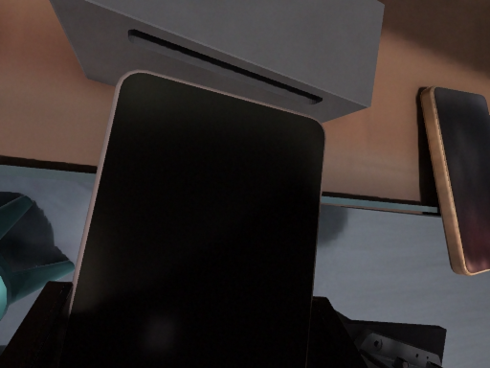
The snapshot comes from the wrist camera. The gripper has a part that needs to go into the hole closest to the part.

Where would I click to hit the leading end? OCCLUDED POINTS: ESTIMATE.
(233, 97)
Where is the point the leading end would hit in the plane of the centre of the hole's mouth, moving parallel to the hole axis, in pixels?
(239, 68)
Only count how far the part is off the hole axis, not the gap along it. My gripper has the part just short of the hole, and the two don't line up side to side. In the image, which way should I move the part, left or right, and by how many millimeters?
Left, 0.7 mm
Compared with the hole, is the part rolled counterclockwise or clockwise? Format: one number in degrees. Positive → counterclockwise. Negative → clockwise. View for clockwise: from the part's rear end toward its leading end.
5
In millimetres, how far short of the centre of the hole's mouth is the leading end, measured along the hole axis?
10.9 mm
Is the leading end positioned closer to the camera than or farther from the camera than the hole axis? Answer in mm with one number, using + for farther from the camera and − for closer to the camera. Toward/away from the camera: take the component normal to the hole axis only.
-4.1
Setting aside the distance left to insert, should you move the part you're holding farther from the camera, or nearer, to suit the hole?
Farther
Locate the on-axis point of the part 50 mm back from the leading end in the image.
(213, 239)
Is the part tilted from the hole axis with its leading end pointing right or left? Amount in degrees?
left, 1°
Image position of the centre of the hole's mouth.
(236, 73)
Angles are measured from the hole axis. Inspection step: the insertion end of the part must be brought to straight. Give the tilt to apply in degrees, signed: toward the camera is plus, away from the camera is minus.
5°
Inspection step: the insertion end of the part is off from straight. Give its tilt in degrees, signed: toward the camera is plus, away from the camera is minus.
-5°
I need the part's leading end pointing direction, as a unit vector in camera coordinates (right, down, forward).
[0.13, -0.98, 0.16]
